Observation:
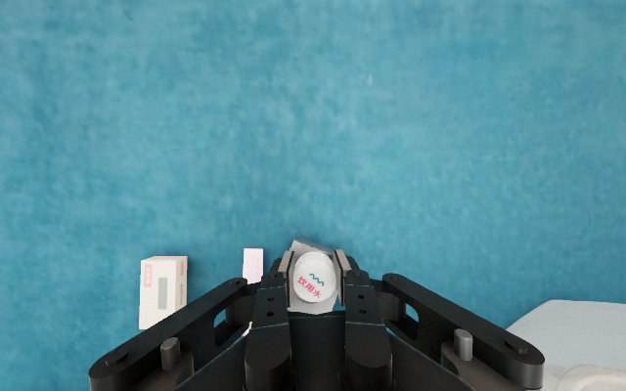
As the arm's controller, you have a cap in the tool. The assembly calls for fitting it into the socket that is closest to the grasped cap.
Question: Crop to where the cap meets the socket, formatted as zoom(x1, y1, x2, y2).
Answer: zoom(250, 210, 380, 340)
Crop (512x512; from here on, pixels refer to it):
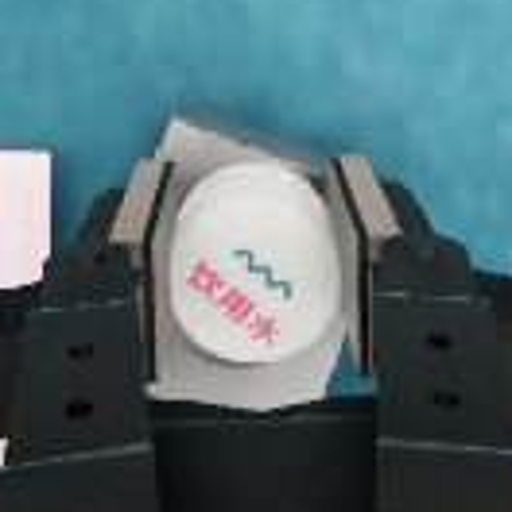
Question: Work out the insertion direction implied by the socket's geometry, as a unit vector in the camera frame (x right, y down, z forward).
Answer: [0.02, 0.05, 1.00]
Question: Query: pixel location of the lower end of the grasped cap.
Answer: [253, 240]
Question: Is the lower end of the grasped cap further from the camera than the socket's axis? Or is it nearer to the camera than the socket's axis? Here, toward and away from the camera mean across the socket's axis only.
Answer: Nearer
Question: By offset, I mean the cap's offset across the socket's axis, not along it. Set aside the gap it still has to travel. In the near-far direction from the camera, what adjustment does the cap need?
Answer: Move it farther from the camera.
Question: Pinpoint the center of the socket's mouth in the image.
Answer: [234, 285]
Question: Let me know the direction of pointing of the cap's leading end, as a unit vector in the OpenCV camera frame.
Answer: [-0.01, -0.08, 1.00]
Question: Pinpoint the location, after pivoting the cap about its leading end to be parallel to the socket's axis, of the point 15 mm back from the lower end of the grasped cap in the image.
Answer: [252, 267]
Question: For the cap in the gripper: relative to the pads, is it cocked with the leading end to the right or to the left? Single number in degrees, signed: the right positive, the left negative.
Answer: 0
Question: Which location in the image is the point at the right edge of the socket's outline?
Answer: [316, 292]
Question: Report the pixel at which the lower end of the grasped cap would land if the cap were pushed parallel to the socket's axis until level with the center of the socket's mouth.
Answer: [253, 233]
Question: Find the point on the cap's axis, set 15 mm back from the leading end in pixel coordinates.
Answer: [254, 279]
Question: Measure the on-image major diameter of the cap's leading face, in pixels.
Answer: 159 px
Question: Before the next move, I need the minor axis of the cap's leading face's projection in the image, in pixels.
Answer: 151 px
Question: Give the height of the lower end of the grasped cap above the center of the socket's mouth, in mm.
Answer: 4 mm
